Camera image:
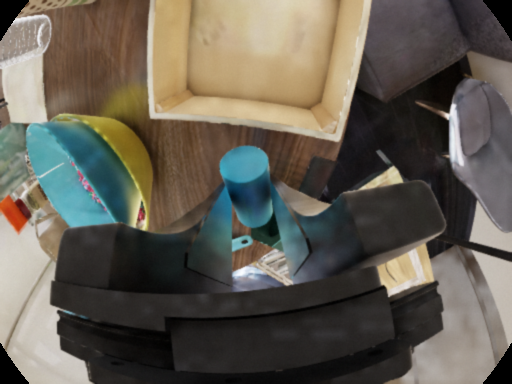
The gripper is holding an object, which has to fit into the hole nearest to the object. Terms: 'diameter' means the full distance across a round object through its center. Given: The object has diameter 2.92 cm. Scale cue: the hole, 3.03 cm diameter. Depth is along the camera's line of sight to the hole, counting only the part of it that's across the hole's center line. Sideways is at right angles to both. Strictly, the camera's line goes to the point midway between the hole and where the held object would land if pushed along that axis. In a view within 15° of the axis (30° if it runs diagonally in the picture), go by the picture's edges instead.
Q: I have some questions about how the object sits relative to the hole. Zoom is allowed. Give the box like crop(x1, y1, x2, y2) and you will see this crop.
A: crop(150, 90, 340, 280)
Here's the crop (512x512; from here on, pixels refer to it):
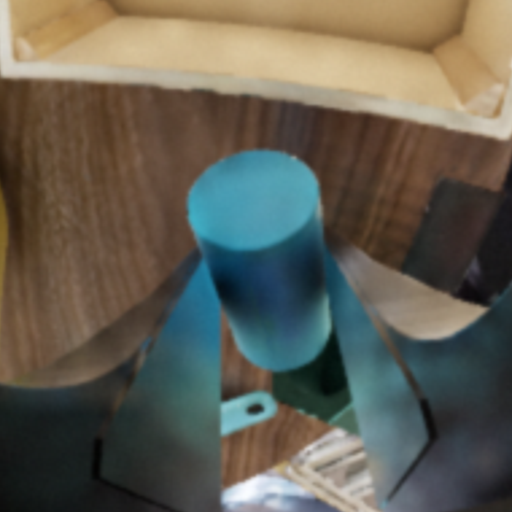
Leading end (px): [282, 328]
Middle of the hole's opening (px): [324, 354]
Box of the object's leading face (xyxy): [235, 287, 330, 371]
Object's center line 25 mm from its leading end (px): [271, 283]
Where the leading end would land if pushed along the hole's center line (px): [324, 356]
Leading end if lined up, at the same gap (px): [282, 325]
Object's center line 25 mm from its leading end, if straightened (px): [236, 296]

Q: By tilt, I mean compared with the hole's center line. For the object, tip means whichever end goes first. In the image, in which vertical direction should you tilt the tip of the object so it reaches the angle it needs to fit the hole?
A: Up

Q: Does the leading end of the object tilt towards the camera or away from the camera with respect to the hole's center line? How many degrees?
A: Away, 14.4°

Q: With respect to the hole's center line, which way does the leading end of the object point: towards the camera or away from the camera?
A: Away
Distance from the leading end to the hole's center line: 0.9 mm
